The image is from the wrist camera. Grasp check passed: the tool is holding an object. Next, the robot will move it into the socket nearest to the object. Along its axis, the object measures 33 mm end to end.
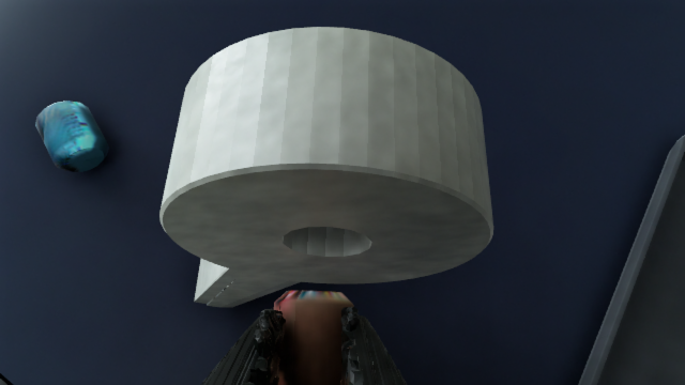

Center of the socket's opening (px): (327, 242)
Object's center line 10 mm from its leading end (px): (312, 343)
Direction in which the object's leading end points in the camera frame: [0.03, -0.97, 0.25]
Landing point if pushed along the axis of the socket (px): (316, 256)

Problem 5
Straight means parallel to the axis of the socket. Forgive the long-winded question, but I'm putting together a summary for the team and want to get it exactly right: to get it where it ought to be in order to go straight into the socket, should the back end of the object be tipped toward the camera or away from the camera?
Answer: Toward

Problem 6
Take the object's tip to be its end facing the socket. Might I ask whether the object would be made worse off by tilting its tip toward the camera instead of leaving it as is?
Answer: Yes

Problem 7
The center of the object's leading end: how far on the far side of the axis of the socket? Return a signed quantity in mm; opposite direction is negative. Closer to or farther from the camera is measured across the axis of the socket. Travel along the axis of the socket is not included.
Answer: 9.0

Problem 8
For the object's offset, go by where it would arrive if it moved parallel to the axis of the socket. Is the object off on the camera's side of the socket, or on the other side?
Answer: the other side
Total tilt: 11°
